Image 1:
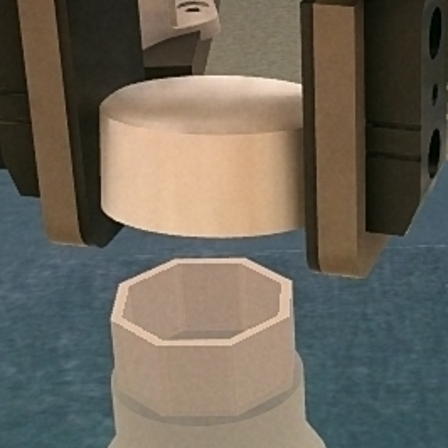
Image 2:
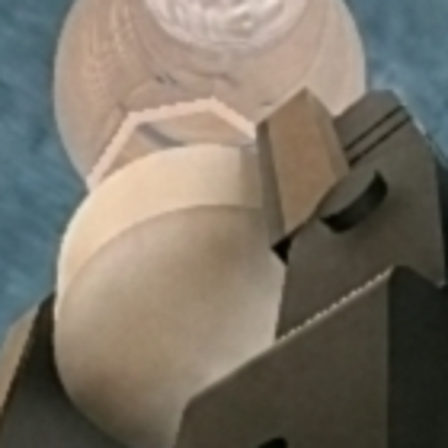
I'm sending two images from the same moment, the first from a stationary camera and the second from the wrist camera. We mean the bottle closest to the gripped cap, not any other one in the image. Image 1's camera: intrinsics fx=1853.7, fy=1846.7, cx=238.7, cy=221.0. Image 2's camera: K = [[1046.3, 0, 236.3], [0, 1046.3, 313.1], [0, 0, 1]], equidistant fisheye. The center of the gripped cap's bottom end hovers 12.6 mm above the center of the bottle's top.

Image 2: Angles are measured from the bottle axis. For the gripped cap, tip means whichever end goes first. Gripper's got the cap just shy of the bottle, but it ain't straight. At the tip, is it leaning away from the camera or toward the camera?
Toward

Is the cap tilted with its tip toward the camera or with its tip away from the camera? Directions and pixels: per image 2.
It's tilted 7° with its tip toward the camera.

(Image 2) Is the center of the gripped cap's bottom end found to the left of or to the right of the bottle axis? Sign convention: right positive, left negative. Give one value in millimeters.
2.0

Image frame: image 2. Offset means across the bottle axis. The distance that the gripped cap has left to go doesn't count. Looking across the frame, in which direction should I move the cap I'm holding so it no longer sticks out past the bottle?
To the left.

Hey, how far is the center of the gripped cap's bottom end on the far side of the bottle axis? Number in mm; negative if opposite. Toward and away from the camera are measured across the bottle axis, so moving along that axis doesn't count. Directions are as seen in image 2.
3.9

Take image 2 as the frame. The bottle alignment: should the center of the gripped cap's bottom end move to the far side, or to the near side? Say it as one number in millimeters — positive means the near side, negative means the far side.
3.9

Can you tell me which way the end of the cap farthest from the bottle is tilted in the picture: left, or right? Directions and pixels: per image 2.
Right

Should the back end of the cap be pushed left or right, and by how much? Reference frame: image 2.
Left, 8°
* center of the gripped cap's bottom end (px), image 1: (217, 202)
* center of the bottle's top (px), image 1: (202, 300)
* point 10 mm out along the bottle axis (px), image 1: (197, 233)
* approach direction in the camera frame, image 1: [0.06, 0.89, 0.45]
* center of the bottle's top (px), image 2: (191, 200)
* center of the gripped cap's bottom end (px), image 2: (200, 274)
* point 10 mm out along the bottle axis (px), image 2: (187, 230)
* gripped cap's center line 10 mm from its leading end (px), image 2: (208, 326)
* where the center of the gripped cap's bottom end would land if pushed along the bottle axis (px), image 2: (205, 233)
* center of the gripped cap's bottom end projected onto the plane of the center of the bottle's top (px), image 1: (223, 286)
